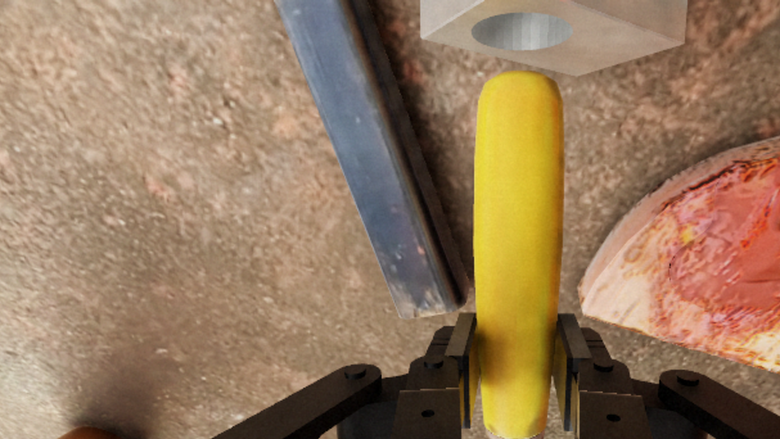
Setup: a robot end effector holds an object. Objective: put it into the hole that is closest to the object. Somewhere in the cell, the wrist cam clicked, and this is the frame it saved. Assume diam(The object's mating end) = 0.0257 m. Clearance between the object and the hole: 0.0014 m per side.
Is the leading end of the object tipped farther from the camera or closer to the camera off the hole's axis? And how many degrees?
3° closer
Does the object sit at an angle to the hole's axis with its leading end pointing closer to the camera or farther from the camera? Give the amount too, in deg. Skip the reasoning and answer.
3° closer
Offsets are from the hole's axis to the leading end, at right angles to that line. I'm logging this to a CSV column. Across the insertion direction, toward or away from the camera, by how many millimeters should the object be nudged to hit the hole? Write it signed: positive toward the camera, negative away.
2.4
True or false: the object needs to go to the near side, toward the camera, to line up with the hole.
True
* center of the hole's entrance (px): x=521, y=33
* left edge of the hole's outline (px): x=471, y=33
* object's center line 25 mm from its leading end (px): x=519, y=162
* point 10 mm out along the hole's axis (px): x=520, y=70
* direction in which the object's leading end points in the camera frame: [0.00, -0.98, -0.21]
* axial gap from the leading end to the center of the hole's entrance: 10.4 mm
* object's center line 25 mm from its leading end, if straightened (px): x=518, y=162
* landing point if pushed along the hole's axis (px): x=521, y=36
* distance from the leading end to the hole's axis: 2.4 mm
